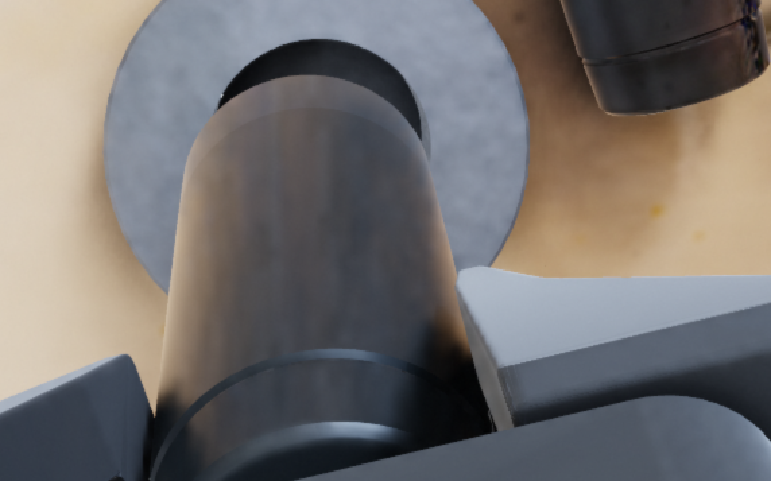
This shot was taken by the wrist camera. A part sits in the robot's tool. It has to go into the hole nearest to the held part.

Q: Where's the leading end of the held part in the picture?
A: (308, 191)

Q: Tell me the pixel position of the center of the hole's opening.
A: (320, 150)

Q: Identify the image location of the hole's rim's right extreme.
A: (431, 149)

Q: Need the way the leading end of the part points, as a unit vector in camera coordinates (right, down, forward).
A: [-0.12, -0.39, 0.92]

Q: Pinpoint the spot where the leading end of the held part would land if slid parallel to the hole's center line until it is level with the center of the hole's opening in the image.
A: (306, 153)

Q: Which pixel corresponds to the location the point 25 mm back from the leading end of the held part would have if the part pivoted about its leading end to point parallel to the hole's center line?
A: (309, 224)

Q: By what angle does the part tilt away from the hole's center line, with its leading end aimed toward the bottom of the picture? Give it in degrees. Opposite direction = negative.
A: -13

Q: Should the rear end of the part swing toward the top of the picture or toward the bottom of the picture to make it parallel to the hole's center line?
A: Up

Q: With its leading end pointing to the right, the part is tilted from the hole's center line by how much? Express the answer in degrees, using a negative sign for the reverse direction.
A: -1

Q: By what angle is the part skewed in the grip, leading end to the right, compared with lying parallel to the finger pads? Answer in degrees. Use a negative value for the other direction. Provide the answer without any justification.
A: -3

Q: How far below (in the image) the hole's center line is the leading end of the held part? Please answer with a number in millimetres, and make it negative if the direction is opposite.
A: 0.5

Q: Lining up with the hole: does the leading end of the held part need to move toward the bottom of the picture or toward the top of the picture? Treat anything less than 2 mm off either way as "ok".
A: ok

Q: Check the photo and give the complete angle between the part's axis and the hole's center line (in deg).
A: 13
